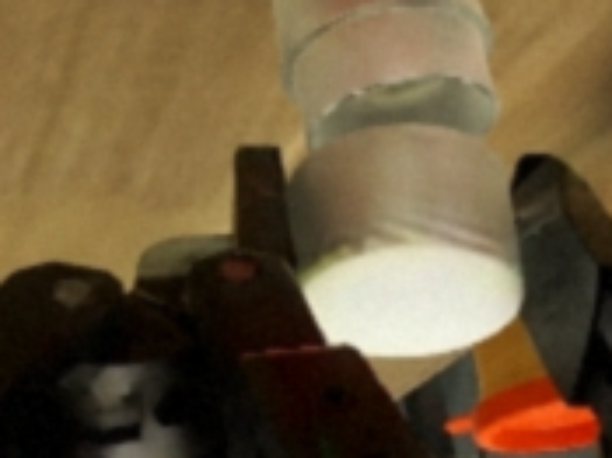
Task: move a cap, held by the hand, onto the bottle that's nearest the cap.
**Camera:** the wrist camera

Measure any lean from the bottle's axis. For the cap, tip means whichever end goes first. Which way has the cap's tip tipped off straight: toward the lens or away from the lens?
Away from the lens, by 9°.
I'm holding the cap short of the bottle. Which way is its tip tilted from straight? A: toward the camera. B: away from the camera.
B
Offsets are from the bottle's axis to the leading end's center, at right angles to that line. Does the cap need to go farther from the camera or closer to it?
Closer to the camera, by 2.8 mm.
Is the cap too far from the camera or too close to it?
Too far from the camera, by 2.8 mm.
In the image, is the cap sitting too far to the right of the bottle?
No
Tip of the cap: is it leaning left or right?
Right.
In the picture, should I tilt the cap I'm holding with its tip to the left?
Yes
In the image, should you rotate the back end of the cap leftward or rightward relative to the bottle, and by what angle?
Rightward, 5°
